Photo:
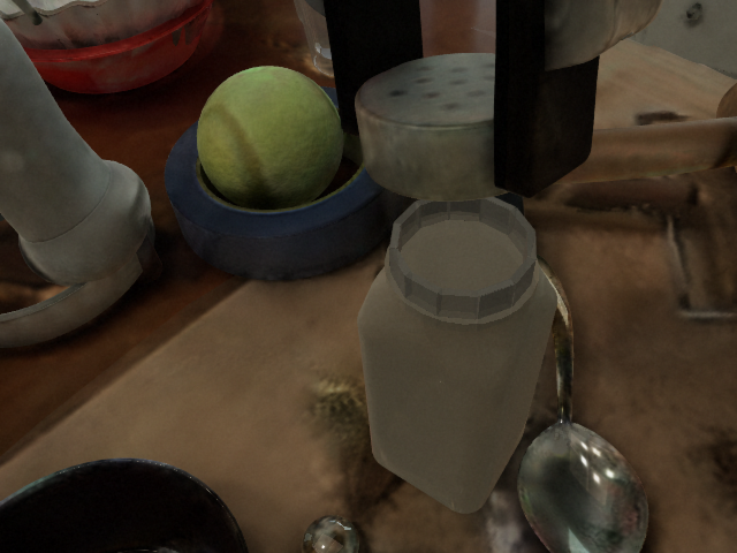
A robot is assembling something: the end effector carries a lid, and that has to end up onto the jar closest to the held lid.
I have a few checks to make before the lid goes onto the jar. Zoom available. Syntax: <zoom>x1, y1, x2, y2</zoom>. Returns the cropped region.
<zoom>270, 0, 660, 390</zoom>
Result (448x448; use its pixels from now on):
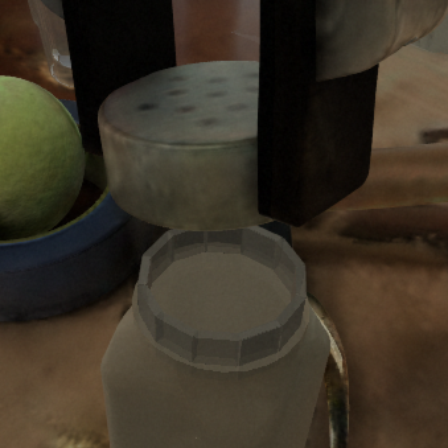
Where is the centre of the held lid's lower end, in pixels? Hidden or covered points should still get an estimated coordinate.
(217, 178)
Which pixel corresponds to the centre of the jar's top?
(222, 275)
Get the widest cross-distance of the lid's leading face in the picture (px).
222 px
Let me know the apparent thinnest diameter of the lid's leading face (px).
100 px
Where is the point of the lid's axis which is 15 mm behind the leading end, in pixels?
(212, 101)
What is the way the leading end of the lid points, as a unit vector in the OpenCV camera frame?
[0.13, 0.80, 0.58]
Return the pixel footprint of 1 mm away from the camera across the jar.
3.5
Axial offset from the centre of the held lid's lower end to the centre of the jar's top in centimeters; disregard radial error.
2.47 cm
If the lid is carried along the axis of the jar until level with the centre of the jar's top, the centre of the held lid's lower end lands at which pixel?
(212, 270)
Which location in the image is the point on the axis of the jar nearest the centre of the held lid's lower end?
(228, 183)
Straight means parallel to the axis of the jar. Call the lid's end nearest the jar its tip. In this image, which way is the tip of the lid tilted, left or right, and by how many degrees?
Right, 6 degrees
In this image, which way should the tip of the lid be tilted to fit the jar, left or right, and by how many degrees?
Left, 6 degrees
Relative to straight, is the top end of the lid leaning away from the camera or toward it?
It leans 12 degrees away from the camera.
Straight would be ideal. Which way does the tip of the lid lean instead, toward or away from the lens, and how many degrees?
Toward the lens, 12°
